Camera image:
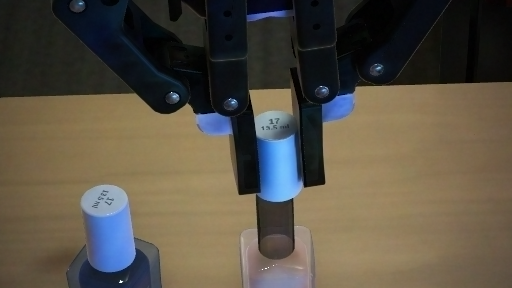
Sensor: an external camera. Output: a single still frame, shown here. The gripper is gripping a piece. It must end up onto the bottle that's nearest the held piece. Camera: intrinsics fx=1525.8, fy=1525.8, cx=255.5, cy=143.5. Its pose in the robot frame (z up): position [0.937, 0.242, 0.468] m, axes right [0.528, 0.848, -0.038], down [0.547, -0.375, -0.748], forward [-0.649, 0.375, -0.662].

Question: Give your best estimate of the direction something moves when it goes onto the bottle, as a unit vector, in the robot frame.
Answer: [0.00, 0.00, -1.00]
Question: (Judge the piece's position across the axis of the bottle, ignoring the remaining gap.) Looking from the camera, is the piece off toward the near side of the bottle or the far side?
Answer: Far side
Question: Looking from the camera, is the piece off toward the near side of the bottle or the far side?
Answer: Far side
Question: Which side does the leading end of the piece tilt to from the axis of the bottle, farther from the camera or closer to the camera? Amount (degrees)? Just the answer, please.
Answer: 1° closer
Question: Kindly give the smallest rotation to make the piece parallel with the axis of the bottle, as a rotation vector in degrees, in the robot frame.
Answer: [0, 1, 0]
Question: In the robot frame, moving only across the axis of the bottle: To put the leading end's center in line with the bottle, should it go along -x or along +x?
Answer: +x
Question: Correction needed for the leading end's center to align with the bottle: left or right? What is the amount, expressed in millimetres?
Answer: 1.3 mm left
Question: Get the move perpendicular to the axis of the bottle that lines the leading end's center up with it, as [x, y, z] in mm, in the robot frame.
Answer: [2.7, -3.2, 0.0]
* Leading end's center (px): [277, 185]
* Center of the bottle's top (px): [274, 196]
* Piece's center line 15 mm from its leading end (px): [276, 153]
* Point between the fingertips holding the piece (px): [278, 171]
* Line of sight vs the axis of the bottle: 47°
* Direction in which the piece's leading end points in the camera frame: [0.05, 0.76, 0.65]
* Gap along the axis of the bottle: 1.3 mm
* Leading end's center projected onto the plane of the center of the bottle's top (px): [277, 188]
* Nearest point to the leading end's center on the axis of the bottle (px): [274, 193]
